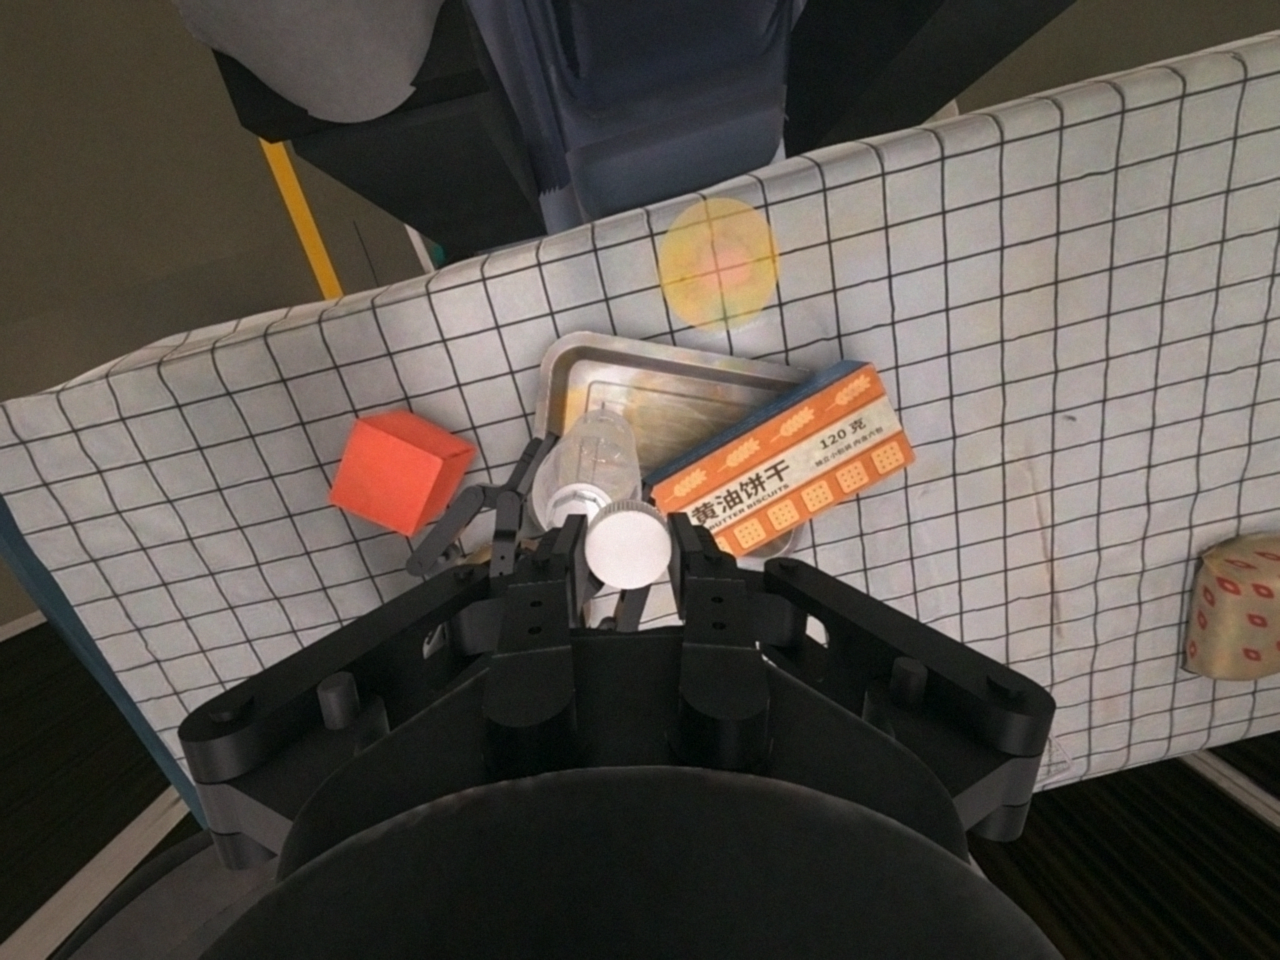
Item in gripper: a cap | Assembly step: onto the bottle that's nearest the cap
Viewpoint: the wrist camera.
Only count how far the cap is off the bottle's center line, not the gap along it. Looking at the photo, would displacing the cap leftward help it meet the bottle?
Yes

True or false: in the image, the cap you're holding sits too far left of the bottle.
False

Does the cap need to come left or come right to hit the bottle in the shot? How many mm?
Left, 20.2 mm

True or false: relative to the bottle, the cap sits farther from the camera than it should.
False
